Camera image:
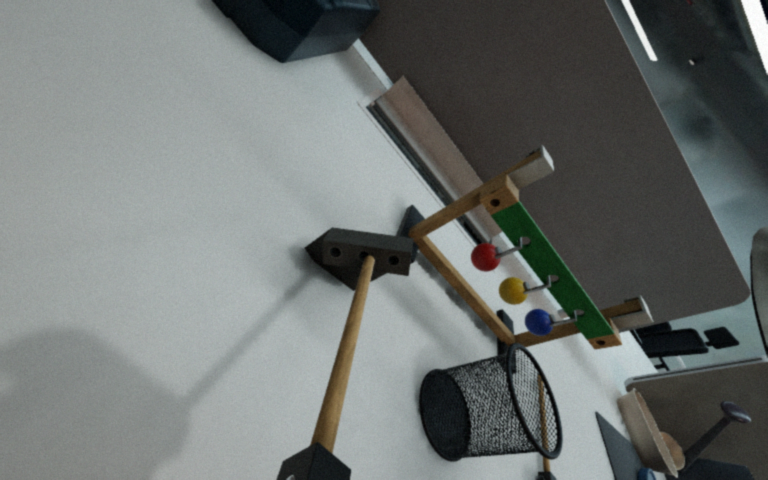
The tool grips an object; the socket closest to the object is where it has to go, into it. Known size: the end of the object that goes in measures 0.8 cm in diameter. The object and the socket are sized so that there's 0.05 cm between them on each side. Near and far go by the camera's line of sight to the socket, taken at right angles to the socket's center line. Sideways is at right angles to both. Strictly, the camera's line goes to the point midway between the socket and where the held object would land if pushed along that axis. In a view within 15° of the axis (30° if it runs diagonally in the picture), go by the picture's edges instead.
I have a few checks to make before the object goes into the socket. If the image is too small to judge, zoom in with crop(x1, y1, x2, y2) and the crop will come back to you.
crop(310, 240, 410, 340)
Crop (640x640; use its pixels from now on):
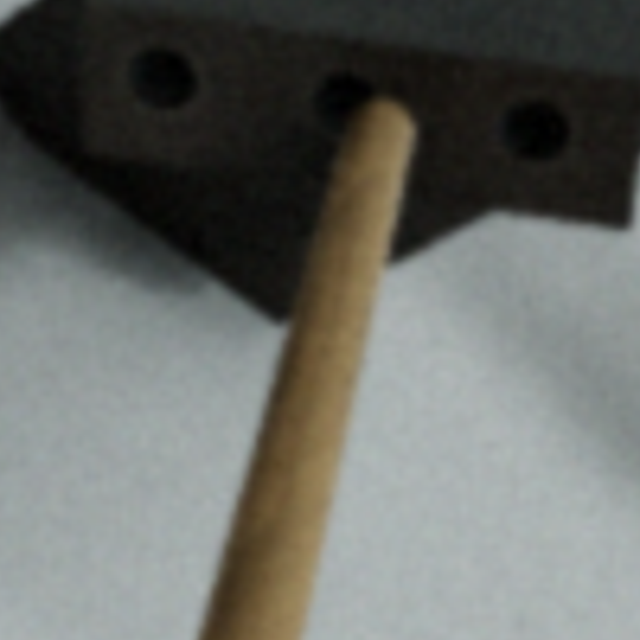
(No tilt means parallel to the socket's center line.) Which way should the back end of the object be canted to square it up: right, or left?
It should be canted left.
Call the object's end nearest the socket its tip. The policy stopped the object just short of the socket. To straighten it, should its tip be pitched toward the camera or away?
Its tip should be pitched toward the camera.
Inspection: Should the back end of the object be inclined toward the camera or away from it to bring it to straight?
The back end should be inclined 4.3° away from the camera.
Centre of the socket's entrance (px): (346, 104)
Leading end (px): (381, 125)
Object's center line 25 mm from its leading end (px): (356, 223)
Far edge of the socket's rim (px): (335, 134)
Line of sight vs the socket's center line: 29.8 deg
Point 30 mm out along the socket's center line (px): (293, 231)
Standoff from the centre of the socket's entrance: 3.6 mm
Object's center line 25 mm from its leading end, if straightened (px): (341, 233)
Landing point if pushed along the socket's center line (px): (386, 111)
